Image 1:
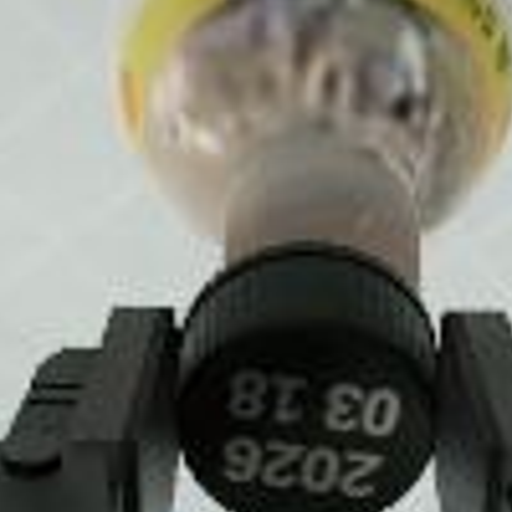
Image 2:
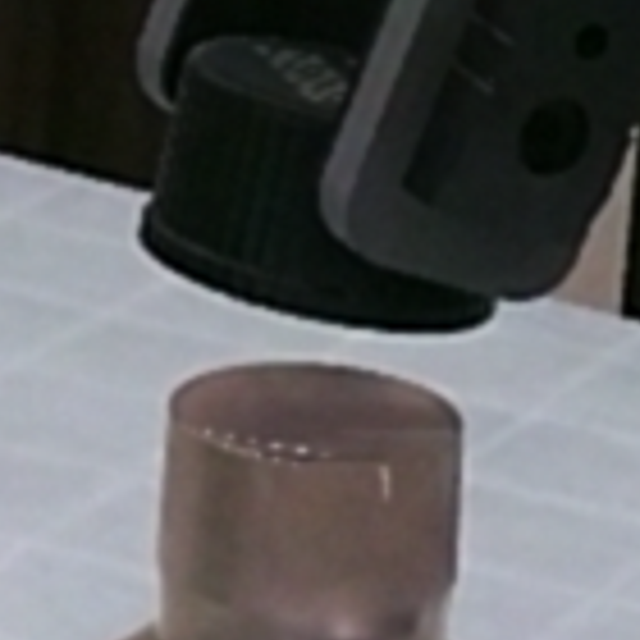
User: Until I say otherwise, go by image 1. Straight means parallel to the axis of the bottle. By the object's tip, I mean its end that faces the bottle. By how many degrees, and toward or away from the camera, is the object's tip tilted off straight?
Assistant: 9.3 degrees, away from the camera.
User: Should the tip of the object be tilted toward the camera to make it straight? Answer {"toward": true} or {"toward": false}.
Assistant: {"toward": true}
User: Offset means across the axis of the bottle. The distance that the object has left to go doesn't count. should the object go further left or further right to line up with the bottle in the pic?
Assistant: further right
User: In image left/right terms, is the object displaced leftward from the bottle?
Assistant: Yes
